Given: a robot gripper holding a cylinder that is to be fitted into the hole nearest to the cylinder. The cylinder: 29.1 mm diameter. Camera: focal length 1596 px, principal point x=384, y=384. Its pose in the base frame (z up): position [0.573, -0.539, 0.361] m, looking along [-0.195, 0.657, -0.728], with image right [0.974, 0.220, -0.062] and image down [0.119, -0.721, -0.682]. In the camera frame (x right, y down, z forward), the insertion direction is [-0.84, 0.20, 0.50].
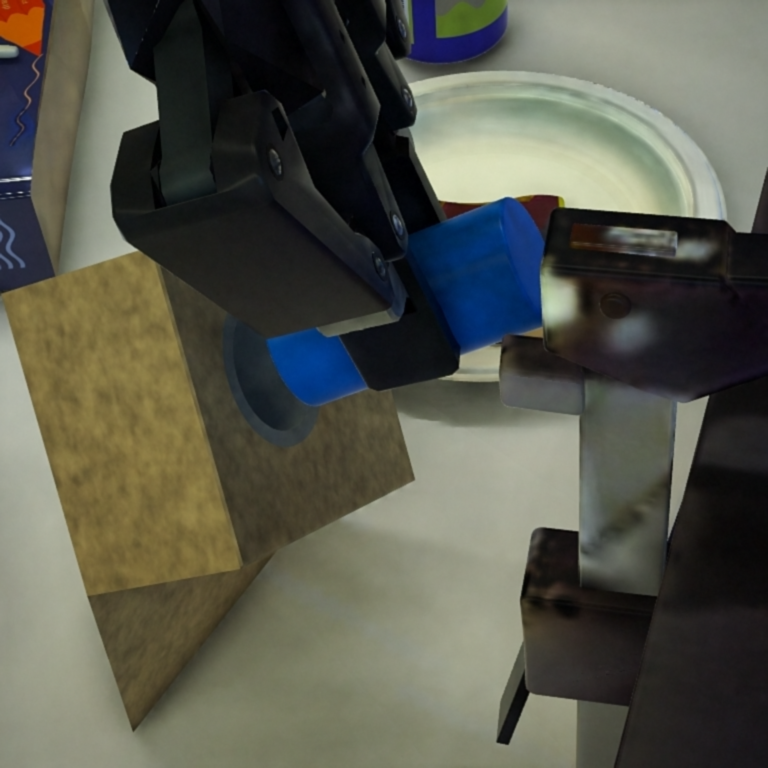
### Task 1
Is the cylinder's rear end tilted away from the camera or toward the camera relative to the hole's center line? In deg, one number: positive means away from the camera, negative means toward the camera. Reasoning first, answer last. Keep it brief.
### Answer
Leading end at x=295, y=347
50 mm back along its center line: x=490, y=274
If it were straight, that would be at x=486, y=297
The difference has a component of 12.7 px away from the camera
At about 2.01 px/mm, that's 12.7 / 2.01 = 6.3 mm
Its rear end leans asin(6.3 / 50) = 7° that way, so its leading end points toward the camera
Final answer: +7
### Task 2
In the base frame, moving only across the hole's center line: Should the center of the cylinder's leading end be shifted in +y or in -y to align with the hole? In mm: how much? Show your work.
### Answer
Move down in the image ≈ 2.9 mm, along [0.35, -0.62, -0.70]
Move away from the camera ≈ 4.9 mm, along [0.28, 0.78, -0.56]
y: 2.9 × -0.62 + 4.9 × 0.78 = 2.0 mm
Final answer: 2.0 mm +y
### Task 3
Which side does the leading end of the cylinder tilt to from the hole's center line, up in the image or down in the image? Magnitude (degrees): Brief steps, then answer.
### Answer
Leading end at x=295, y=347
50 mm back along its center line: x=490, y=274
If it were straight, that would be at x=486, y=297
The difference has a component of 21.8 px up in the image
At about 4.64 px/mm, that's 21.8 / 4.64 = 4.7 mm
Its rear end leans asin(4.7 / 50) = 5° that way, so its leading end points down in the image
Final answer: 5 degrees down
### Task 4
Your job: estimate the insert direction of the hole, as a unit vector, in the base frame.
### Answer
[-0.89, 0.00, -0.45]
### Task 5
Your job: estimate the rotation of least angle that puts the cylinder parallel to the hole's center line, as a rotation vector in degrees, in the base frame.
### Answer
[4, 0, -8]
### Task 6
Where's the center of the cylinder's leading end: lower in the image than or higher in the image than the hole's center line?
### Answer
Higher
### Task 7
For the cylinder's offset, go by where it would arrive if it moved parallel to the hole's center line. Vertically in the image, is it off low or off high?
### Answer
High
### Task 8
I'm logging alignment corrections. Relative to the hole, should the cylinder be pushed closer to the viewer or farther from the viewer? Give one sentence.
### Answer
It should be pushed farther from the viewer.
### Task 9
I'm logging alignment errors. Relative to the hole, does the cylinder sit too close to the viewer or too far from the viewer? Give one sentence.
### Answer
It sits too close to the viewer.
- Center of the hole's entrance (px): x=273, y=365
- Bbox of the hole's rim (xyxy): [232, 301, 312, 430]
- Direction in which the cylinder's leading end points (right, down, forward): [-0.87, 0.31, 0.39]
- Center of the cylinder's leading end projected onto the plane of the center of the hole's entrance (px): x=259, y=356
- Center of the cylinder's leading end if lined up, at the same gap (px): x=309, y=356
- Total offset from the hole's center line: 5.7 mm
